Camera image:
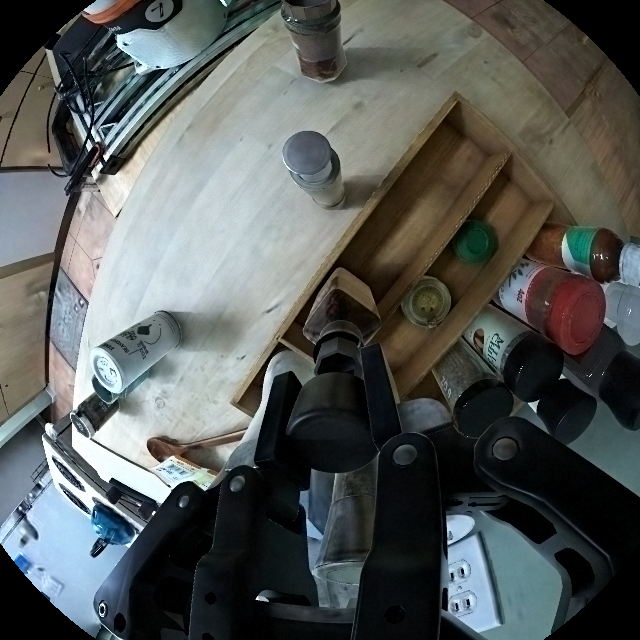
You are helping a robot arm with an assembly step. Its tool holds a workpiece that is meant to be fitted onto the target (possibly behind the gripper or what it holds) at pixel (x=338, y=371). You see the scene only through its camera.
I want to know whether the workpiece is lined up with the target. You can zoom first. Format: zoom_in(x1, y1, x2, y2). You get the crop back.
zoom_in(230, 310, 410, 490)
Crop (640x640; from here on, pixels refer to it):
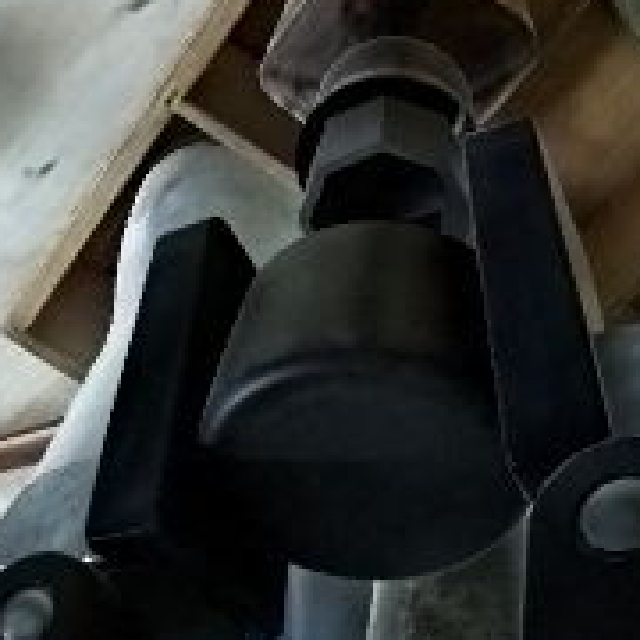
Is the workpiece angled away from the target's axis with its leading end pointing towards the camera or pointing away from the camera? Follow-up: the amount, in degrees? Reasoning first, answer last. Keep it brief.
If it were straight, the workpiece would be seen about 38° from end-on
It's seen about 39° from end-on
Its rear end leans 39 - 38 = 1° away from the camera, so its leading end points towards the camera
=> Towards, 1 degree
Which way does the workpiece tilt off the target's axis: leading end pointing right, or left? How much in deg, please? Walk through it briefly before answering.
Leading end at (381, 341)
10 mm back along its center line: (374, 414)
If it were straight, that would be at (375, 412)
The difference has a component of 1.5 px left
At about 11.88 px/mm, that's 1.5 / 11.88 = 0.1 mm
Its rear end leans asin(0.1 / 10) = 1° that way, so its leading end points right
=> Right, 1 degree
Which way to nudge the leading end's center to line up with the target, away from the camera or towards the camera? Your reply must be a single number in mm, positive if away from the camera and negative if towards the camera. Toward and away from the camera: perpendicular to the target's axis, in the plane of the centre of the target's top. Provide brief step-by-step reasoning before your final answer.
Leading end at (381, 341), target at (385, 220)
Gap along the axis ≈ 32.2 mm
Pushed straight on, it lands at (392, 178)
Its miss has a component of 41.5 px towards the camera
Scale that way ≈ 7.02 px/mm
Offset = 41.5 / 7.02 = 5.9 mm
=> 5.9
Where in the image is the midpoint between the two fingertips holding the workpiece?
(371, 245)
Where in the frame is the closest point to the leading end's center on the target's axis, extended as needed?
(372, 388)
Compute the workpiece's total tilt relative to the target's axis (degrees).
1 degree
